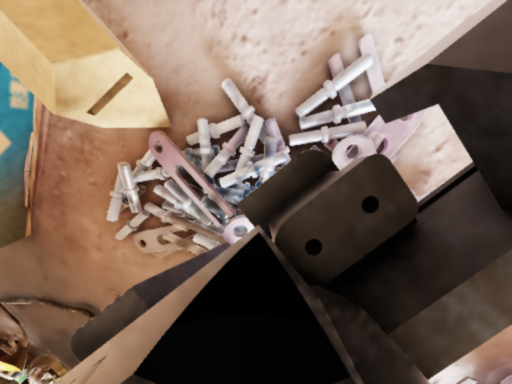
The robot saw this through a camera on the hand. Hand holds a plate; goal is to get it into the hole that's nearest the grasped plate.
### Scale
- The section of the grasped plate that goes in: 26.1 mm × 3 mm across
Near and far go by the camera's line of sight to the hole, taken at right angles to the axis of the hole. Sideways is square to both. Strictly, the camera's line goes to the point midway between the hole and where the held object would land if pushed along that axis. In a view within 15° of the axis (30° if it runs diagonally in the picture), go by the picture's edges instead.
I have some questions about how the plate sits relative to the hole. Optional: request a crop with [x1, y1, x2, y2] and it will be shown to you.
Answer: [50, 0, 330, 280]
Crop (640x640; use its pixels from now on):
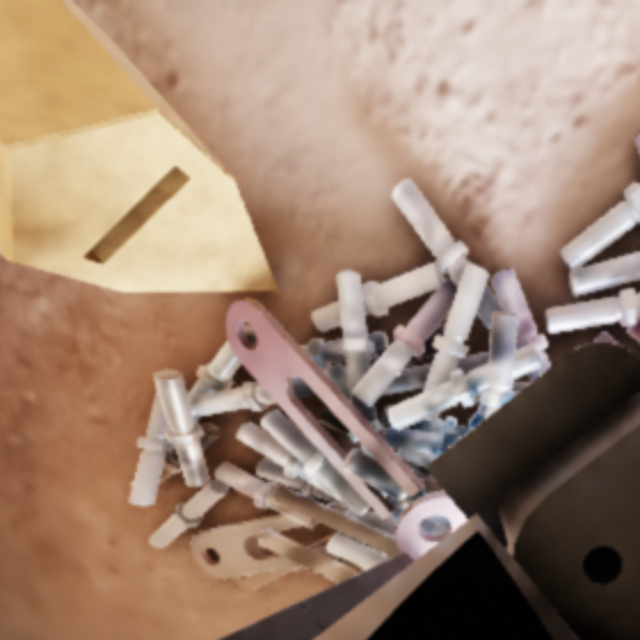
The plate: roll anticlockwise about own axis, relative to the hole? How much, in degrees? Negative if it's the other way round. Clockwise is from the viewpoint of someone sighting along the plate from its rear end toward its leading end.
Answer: 9
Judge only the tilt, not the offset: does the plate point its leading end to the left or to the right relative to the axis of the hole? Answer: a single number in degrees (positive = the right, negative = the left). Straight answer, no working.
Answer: -3
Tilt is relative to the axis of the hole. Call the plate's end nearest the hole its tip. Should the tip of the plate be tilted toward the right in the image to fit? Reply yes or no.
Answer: yes
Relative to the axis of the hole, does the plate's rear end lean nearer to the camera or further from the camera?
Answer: further
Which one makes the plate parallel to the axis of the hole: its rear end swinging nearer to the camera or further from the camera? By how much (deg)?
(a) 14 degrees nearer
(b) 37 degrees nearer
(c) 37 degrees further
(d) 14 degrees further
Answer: a
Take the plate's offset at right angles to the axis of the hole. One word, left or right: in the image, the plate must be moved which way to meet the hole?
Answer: left
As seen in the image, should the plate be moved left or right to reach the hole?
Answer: Left
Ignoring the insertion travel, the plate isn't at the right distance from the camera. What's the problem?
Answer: It's too far from the camera.
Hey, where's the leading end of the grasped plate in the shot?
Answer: (412, 504)
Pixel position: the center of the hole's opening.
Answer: (137, 217)
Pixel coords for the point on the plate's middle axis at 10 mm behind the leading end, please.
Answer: (435, 525)
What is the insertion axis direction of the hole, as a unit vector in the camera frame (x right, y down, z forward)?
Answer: [-0.65, -0.75, -0.14]
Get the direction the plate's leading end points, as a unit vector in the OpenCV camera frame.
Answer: [-0.61, -0.70, -0.38]
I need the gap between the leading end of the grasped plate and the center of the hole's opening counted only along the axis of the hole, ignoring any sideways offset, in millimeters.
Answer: 88
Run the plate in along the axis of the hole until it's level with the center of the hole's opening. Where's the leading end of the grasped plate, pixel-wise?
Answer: (174, 248)
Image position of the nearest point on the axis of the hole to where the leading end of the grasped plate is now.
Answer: (415, 514)
